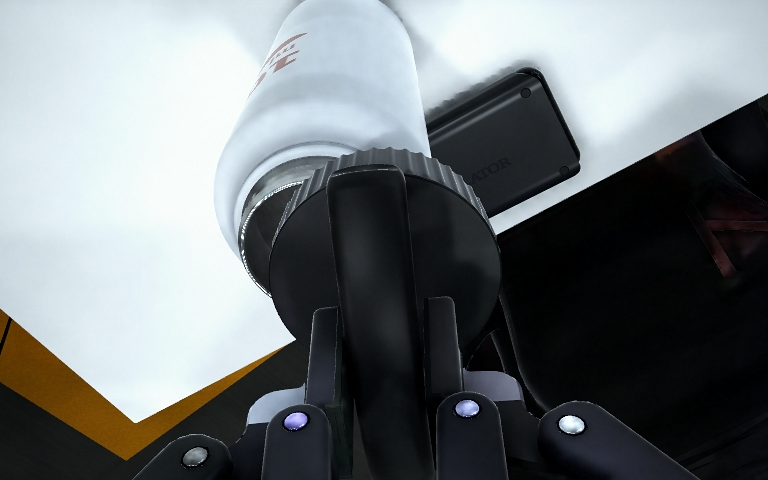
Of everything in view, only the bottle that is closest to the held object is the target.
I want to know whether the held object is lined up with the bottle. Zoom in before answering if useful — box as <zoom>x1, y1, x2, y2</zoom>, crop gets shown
<zoom>60, 10, 530, 480</zoom>
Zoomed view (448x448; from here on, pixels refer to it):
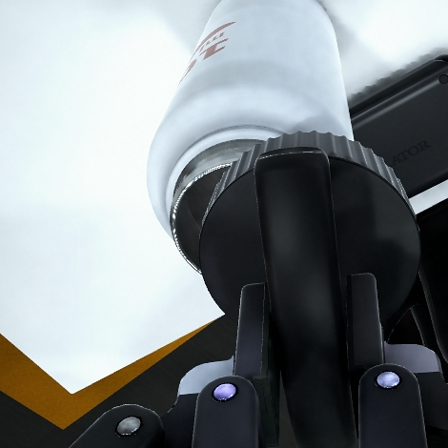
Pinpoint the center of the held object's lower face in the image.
x=309, y=225
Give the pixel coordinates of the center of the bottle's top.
x=247, y=229
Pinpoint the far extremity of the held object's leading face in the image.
x=302, y=308
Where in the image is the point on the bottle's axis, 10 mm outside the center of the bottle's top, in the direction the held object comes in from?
x=245, y=244
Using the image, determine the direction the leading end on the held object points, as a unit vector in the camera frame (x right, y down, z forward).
[-0.01, -0.46, 0.89]
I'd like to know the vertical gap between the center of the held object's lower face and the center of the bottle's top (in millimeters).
20 mm
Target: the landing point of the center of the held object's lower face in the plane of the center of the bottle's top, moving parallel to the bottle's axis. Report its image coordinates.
x=308, y=196
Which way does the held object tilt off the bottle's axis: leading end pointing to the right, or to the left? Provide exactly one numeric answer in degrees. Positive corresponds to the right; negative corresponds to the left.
0
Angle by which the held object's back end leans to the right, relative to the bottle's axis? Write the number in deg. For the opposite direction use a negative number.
0
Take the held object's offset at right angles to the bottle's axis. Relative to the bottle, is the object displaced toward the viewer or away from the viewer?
Toward the viewer
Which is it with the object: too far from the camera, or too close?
Too close to the camera, 16 mm.
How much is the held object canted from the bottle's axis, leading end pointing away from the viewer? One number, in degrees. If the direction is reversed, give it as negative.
4
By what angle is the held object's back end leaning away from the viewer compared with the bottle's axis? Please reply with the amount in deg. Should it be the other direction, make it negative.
-4
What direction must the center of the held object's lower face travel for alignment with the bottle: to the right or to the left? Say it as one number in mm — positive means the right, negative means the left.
-22
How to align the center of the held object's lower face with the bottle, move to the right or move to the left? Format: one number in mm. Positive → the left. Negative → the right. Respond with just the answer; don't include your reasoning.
22
